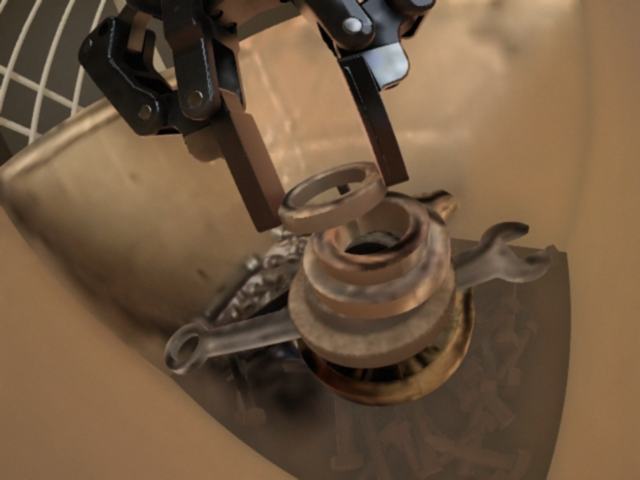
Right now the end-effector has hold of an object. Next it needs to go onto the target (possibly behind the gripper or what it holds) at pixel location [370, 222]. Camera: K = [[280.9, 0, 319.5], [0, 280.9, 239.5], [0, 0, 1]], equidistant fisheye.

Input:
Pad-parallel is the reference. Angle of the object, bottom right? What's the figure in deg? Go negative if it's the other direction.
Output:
0
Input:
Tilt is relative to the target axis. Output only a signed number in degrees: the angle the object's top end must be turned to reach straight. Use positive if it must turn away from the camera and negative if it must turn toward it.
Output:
-8
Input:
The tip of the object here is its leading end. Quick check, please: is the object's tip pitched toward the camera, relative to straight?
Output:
Yes
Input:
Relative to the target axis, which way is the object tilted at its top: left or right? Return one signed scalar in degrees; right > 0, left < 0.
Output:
-3
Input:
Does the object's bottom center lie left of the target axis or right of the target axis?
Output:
Left
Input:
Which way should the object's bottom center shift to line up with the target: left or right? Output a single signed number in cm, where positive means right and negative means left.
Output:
0.84
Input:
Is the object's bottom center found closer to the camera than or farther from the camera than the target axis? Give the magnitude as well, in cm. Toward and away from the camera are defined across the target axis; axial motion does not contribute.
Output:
1.26 cm farther
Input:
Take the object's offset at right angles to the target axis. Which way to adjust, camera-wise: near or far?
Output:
Near.
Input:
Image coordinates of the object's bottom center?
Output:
[334, 201]
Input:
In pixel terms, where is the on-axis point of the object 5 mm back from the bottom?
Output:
[328, 187]
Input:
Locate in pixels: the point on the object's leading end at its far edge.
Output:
[331, 183]
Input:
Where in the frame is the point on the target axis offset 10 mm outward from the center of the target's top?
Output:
[361, 193]
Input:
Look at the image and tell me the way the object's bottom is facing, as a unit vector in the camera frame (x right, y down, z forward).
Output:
[0.38, 0.80, 0.47]
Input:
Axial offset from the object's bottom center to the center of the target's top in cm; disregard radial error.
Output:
0.32 cm
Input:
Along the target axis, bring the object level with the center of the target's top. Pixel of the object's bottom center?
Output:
[337, 209]
